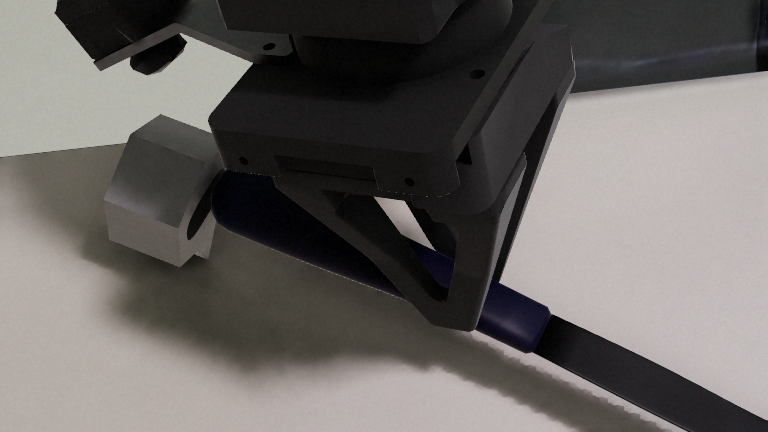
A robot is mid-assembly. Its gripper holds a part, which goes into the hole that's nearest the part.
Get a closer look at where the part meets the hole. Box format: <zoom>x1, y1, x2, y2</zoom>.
<zoom>160, 50, 440, 330</zoom>
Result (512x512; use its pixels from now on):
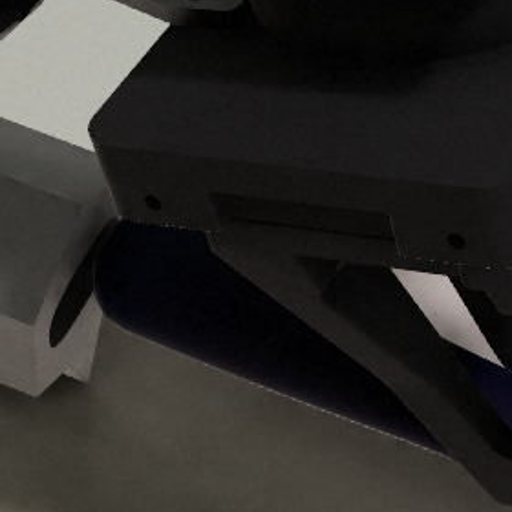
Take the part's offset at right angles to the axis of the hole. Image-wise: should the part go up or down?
Down
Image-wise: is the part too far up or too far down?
Too far up
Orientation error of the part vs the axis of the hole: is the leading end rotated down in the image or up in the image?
Up
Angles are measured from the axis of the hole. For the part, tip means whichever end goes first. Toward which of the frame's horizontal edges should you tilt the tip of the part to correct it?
Toward the bottom edge
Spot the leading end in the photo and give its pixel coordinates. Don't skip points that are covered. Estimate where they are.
(106, 243)
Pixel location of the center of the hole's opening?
(84, 281)
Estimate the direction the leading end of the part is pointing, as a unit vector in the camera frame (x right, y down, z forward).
[-0.90, -0.41, 0.14]
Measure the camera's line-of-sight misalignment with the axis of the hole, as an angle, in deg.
74°
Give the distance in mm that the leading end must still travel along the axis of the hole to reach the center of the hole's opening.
1.2 mm
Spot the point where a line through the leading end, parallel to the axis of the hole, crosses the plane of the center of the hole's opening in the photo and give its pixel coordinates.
(100, 241)
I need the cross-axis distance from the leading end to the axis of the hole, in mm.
7.3 mm
